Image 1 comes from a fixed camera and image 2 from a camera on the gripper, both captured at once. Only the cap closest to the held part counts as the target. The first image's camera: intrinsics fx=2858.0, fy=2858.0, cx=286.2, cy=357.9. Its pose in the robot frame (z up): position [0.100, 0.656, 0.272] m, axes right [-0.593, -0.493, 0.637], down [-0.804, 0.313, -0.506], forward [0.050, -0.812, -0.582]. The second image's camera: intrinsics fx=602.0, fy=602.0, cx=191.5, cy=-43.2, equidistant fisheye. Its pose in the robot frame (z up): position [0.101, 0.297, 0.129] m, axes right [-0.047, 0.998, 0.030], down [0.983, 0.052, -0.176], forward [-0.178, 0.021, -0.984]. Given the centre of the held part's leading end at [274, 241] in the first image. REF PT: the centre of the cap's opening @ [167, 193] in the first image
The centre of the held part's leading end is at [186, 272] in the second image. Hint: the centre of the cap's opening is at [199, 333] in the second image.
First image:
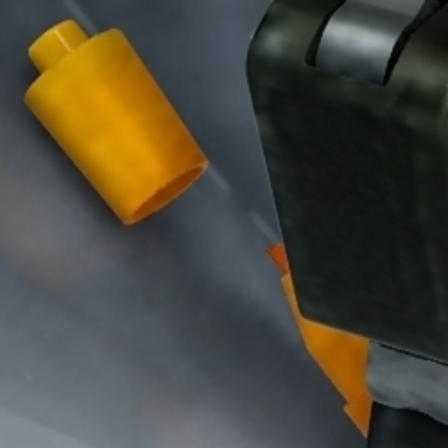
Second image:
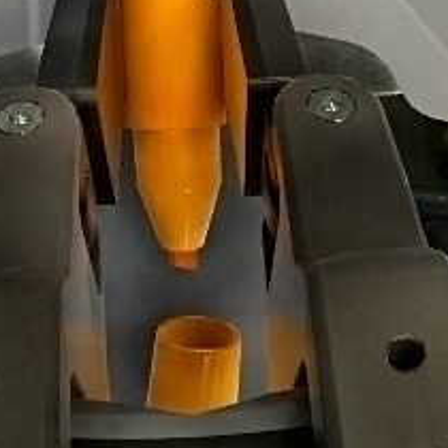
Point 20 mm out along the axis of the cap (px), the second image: [207, 238]
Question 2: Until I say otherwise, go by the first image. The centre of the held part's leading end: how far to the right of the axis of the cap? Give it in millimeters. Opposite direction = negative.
8.7
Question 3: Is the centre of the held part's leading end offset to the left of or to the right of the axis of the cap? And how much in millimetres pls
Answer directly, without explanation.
8.7 mm right
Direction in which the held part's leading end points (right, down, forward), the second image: [0.05, 0.98, -0.19]
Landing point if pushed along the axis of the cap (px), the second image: [179, 351]
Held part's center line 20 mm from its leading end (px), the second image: [180, 160]
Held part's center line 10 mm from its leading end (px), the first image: [316, 293]
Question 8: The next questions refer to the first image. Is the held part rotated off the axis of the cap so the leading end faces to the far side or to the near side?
Near side
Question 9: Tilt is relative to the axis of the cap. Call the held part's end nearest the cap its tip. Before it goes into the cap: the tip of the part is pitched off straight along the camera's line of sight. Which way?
Toward the lens
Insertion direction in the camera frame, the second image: [-0.08, 0.99, -0.15]
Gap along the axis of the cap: 16.0 mm
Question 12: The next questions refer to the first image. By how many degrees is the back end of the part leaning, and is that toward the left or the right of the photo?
2°, toward the right.
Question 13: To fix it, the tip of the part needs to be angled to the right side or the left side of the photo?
It needs to be angled to the right side.
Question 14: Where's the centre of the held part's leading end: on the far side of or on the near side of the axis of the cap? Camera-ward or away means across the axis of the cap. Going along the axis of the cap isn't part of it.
Near side
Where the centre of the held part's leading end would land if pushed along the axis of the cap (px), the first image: [212, 157]
